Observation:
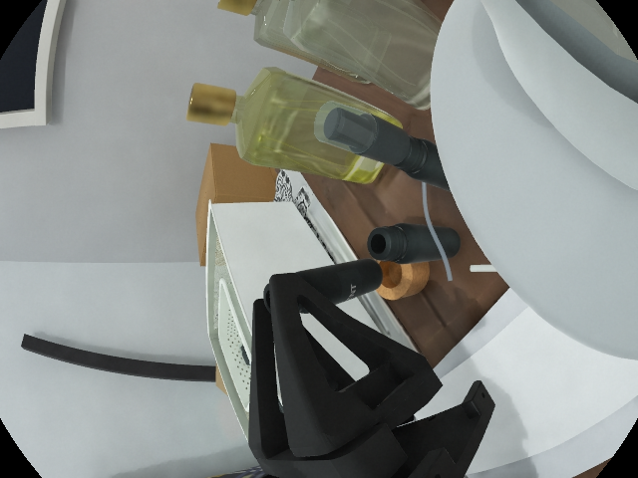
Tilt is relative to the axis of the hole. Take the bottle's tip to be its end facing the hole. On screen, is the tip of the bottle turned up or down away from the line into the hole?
up
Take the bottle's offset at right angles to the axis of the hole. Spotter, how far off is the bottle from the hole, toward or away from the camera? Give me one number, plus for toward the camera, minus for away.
+1.8 mm
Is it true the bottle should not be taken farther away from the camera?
No
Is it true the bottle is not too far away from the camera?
Yes
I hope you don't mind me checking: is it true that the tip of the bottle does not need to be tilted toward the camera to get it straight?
No
